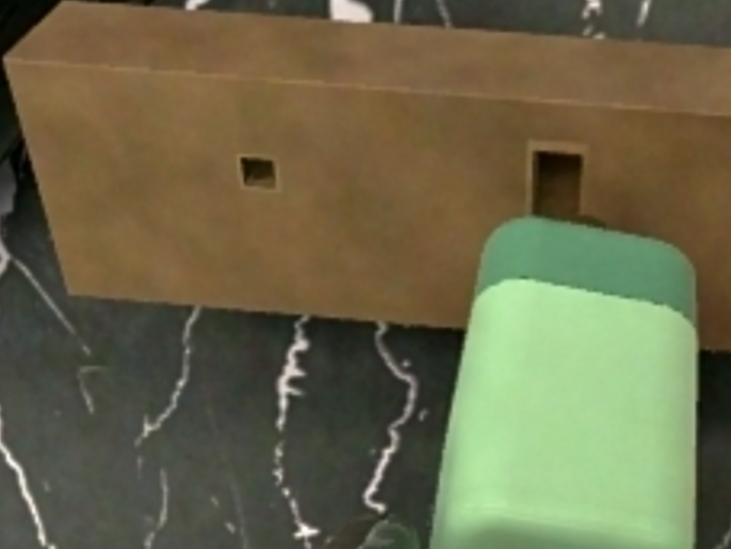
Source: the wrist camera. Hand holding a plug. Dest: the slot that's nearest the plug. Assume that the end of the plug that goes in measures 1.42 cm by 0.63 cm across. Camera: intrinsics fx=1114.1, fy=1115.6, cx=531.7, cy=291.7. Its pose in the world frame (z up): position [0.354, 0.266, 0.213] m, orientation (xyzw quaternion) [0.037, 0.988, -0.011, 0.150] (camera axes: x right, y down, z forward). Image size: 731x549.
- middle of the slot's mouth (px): (555, 196)
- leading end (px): (575, 249)
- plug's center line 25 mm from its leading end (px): (563, 377)
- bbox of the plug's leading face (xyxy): [545, 209, 607, 287]
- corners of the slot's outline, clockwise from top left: (533, 150), (583, 154), (576, 240), (529, 236)
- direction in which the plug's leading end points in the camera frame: [0.09, -0.70, 0.71]
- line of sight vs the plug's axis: 42°
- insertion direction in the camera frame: [0.09, -0.61, 0.79]
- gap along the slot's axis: 4.0 mm
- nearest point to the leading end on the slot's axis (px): (553, 211)
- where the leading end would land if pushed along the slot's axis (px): (577, 234)

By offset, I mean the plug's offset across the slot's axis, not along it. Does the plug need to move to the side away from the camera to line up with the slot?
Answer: No

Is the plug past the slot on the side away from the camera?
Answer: Yes

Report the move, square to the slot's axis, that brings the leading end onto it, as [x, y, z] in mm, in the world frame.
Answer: [1.6, -5.4, 4.6]

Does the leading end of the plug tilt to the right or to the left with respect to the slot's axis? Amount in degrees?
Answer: left, 1°

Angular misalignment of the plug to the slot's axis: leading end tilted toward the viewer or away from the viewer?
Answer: toward

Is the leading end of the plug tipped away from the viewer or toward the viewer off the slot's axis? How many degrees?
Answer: toward, 7°

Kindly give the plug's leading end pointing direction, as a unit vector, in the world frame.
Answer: [0.07, -0.71, -0.70]

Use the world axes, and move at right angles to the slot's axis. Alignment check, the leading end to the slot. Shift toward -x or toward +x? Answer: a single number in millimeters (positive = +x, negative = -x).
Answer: 1.6

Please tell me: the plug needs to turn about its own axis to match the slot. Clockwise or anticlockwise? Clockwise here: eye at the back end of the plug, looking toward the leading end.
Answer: anticlockwise
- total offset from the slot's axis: 7.3 mm
